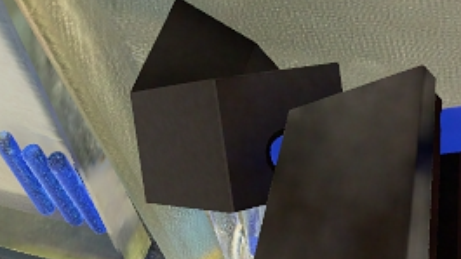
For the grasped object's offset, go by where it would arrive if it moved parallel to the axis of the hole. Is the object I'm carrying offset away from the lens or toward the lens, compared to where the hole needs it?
It's offset toward the lens.

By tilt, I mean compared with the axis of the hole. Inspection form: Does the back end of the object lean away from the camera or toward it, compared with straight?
The back end leans 15.3° away from the camera.

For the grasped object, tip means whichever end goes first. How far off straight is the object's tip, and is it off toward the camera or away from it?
15.3°, toward the camera

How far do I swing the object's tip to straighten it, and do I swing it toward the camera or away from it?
15.3°, away from the camera

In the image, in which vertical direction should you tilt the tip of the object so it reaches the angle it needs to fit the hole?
Up
